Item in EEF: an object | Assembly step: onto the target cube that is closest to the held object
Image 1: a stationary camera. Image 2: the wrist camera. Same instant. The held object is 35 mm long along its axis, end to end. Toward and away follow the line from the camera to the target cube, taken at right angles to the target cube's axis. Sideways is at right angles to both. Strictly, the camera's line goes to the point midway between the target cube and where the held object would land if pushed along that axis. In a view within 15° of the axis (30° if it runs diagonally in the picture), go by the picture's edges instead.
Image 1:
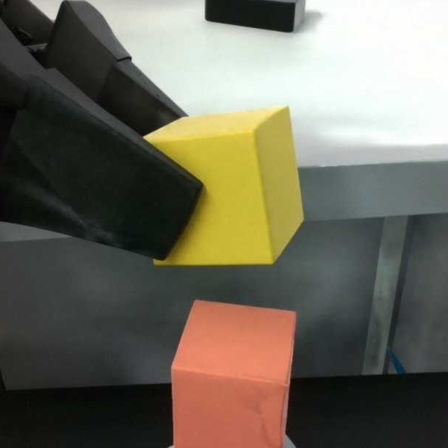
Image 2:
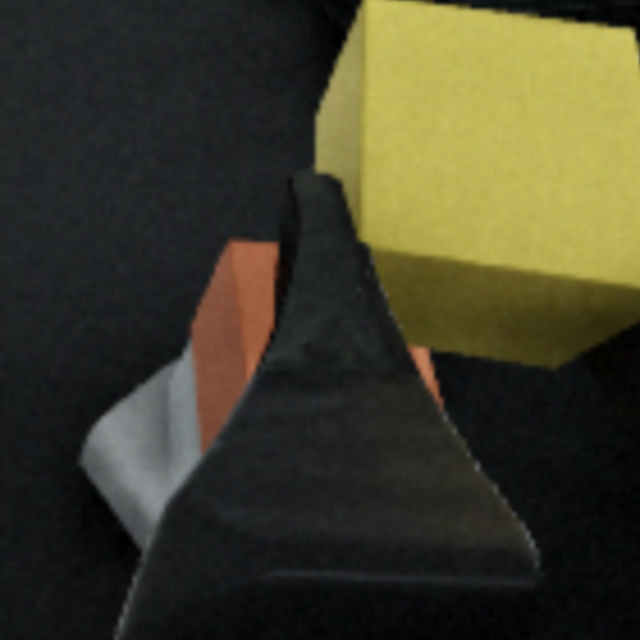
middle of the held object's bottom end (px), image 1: (232,242)
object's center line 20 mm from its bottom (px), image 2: (467,178)

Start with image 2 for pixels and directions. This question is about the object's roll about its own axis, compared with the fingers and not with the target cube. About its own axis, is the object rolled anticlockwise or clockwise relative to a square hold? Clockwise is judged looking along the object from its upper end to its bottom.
clockwise
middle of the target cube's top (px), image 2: (333,330)

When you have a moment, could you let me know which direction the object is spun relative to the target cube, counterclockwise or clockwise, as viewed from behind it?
Clockwise

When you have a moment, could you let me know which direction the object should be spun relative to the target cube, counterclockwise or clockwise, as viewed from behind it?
Counterclockwise
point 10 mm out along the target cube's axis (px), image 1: (238,311)

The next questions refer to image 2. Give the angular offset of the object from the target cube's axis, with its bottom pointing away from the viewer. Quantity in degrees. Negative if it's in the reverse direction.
15

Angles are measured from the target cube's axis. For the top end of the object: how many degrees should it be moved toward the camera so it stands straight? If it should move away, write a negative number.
-15°
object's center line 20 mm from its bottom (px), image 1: (221,175)
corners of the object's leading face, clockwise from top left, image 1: (153,266), (200,224), (304,220), (274,265)
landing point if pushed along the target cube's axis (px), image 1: (229,340)
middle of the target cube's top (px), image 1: (237,337)

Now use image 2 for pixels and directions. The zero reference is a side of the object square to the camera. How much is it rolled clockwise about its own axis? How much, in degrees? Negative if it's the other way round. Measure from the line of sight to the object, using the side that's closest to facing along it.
-34

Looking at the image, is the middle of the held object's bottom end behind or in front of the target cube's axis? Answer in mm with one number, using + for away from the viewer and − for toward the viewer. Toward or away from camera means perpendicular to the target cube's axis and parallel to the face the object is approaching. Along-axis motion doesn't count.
-0.2
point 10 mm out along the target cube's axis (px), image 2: (352,303)
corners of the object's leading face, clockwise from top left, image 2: (315,116), (532,146), (557,370), (306,331)
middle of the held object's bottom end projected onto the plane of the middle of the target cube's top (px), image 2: (347,342)
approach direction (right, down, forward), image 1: [-0.01, 0.88, 0.48]
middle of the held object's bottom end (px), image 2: (426,232)
